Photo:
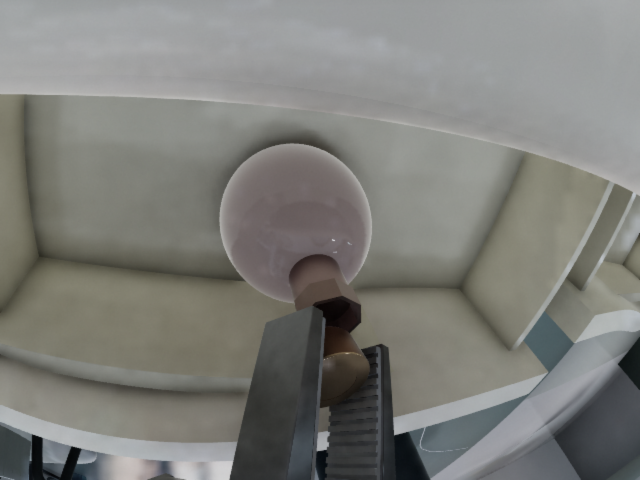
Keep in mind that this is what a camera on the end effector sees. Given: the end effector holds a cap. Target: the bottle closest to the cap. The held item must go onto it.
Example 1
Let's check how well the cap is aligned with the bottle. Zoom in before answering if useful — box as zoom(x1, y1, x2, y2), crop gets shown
zoom(210, 240, 380, 410)
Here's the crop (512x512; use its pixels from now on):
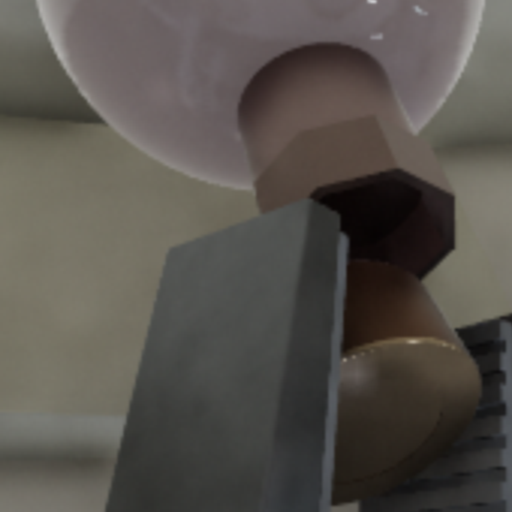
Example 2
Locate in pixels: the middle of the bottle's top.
(365, 244)
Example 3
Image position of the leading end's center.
(324, 347)
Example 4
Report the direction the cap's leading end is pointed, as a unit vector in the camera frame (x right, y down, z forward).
[-0.34, -0.43, 0.84]
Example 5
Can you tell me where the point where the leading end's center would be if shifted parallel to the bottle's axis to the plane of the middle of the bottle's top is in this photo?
(317, 322)
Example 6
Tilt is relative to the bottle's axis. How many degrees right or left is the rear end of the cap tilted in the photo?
8° right.
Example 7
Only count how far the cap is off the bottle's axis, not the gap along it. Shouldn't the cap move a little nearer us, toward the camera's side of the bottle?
Yes
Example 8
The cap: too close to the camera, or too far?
Too far
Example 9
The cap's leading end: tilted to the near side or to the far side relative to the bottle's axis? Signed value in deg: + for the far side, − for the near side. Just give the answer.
3
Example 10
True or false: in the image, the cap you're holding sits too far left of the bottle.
True
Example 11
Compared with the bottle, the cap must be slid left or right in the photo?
Right
